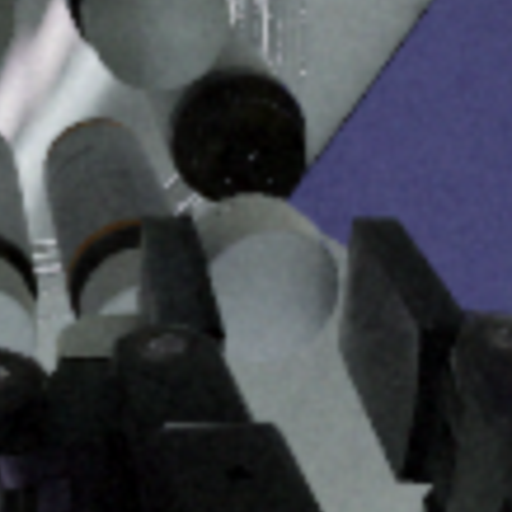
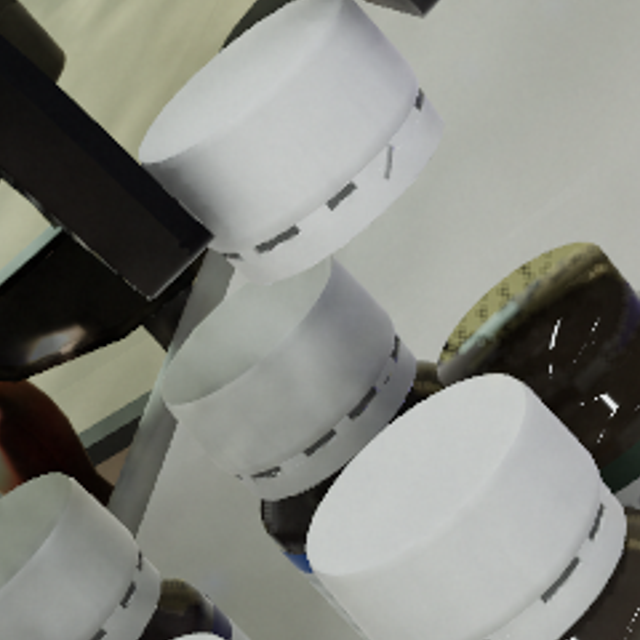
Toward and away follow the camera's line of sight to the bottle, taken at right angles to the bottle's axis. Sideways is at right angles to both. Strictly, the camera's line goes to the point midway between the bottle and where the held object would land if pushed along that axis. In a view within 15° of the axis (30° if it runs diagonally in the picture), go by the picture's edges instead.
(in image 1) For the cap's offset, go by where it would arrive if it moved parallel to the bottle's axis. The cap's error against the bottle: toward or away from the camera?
Away

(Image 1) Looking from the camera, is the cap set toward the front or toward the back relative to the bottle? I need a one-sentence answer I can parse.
It is set toward the back.

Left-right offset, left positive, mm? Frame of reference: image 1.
8.7 mm
